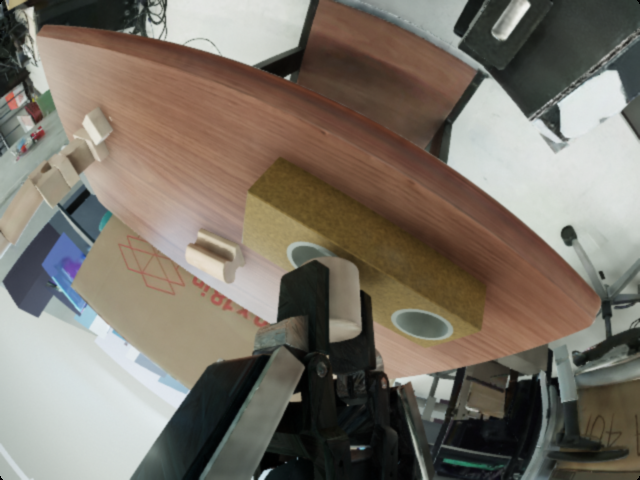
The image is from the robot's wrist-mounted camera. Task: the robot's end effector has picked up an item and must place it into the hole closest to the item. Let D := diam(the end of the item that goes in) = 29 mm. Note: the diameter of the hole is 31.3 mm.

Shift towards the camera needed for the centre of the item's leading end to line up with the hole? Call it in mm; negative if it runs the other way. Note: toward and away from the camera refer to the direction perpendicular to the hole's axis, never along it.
-10.6
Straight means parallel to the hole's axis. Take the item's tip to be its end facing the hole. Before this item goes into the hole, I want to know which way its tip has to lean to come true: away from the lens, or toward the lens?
Toward the lens
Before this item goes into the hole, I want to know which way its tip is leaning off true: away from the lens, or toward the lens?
Away from the lens
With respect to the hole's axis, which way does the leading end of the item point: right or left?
Left
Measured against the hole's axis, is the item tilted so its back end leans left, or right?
Right
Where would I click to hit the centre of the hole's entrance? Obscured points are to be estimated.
(318, 266)
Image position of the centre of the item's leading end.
(328, 273)
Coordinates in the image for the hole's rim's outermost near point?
(325, 251)
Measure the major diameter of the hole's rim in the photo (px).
60
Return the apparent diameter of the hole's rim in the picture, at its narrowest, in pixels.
29
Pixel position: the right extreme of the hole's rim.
(344, 280)
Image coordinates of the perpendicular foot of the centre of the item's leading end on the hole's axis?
(312, 276)
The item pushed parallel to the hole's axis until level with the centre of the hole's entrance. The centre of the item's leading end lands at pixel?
(333, 262)
